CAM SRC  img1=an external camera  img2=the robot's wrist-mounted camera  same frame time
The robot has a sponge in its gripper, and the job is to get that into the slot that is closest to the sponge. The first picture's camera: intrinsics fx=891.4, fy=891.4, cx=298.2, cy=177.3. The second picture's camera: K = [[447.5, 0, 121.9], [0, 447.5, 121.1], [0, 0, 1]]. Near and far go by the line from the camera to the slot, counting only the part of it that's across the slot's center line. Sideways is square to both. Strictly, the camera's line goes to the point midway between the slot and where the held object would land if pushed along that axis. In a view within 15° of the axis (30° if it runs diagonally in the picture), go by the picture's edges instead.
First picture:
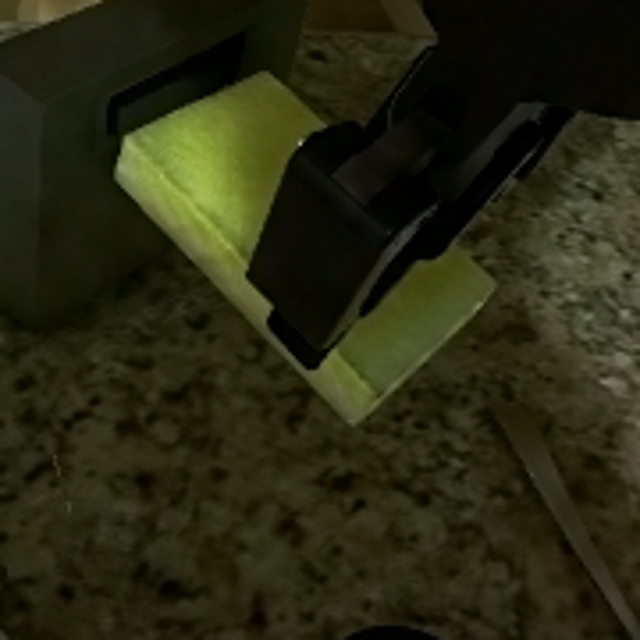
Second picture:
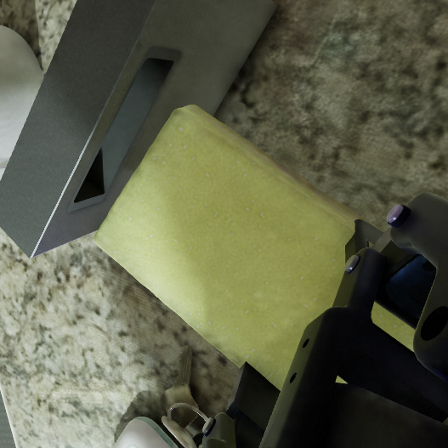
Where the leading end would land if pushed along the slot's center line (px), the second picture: (113, 151)

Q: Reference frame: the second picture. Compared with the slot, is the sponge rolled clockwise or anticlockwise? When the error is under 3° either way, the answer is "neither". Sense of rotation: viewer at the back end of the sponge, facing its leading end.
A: neither

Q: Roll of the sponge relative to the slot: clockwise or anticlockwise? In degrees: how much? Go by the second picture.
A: 0°

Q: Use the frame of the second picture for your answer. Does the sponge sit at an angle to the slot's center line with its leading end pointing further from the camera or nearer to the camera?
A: Nearer

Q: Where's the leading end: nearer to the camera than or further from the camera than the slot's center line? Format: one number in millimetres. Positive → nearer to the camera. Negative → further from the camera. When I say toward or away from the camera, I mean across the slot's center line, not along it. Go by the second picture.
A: -4.1

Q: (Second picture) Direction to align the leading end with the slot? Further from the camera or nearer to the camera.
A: Nearer
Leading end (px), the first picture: (190, 118)
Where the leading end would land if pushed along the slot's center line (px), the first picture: (161, 96)
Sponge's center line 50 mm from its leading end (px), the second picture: (241, 250)
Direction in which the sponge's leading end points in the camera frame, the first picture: [-0.69, -0.66, 0.29]
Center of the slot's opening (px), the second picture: (122, 133)
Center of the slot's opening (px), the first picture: (179, 86)
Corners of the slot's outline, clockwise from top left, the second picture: (146, 56), (174, 61), (104, 193), (72, 203)
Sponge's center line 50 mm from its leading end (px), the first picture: (288, 214)
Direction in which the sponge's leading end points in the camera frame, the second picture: [-0.77, -0.57, 0.30]
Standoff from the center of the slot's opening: 14.9 mm
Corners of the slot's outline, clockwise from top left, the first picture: (108, 97), (248, 28), (238, 77), (104, 150)
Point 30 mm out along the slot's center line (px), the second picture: (177, 175)
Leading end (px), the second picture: (139, 171)

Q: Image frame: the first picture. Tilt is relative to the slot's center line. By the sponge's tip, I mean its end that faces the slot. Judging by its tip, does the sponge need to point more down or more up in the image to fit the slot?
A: down

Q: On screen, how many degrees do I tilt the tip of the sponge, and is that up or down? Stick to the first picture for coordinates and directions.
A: 8°, down

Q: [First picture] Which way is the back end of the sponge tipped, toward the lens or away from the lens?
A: Away from the lens
